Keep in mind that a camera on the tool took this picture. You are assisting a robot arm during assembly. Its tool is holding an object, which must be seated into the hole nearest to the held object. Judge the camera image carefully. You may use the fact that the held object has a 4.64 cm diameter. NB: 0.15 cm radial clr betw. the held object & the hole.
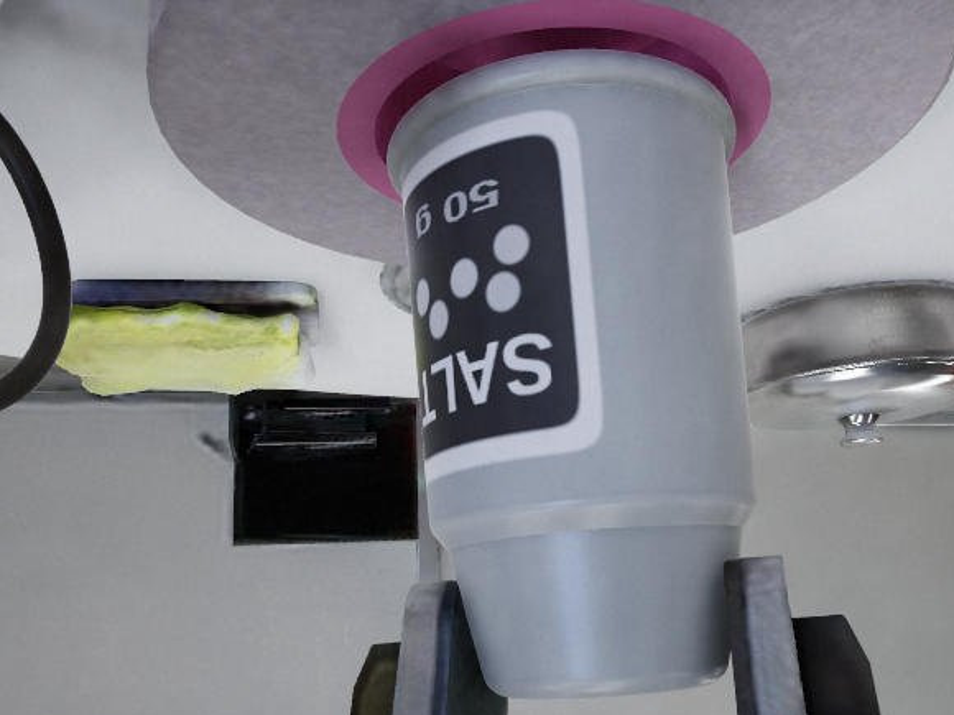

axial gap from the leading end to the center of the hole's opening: 3.0 mm
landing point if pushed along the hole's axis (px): (557, 124)
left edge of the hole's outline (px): (378, 153)
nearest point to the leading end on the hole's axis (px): (553, 156)
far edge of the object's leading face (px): (563, 215)

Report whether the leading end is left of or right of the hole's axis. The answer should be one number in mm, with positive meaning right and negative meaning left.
0.8

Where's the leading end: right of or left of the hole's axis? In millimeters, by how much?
0.8 mm right
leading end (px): (558, 144)
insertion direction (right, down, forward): [-0.06, -0.97, 0.24]

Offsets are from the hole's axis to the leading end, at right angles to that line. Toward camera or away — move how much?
3.4 mm away from the camera.

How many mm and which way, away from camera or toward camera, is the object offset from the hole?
3.4 mm toward the camera.
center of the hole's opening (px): (552, 137)

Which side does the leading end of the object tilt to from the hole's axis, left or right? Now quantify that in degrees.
1° left
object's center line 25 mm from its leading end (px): (574, 319)
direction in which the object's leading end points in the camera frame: [-0.07, -0.97, 0.24]
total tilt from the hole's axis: 1°
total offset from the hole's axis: 3.5 mm
